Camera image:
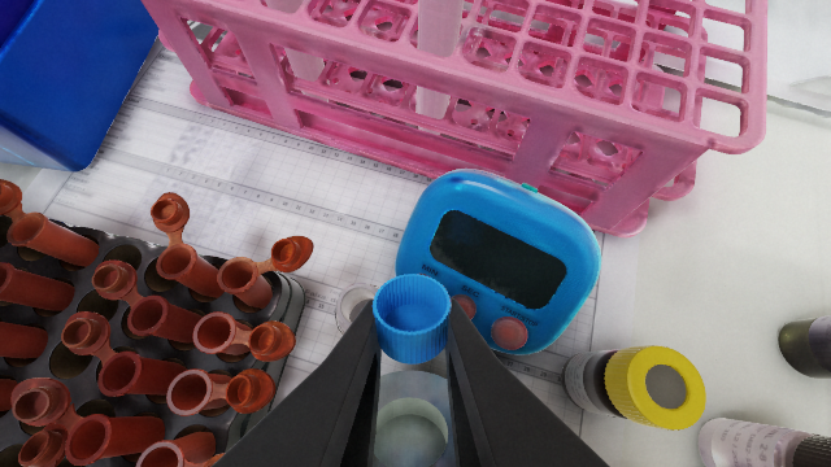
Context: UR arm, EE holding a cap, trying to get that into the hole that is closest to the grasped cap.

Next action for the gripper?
Swing the cap's tail end 12° away from the camera, pivoting on its leading end. Move the cap 1.8 mm left and 10.9 mm toward the camera. Then guide it straight in.
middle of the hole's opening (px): [408, 431]
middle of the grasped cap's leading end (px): [412, 333]
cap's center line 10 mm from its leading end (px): [412, 311]
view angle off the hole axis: 34°
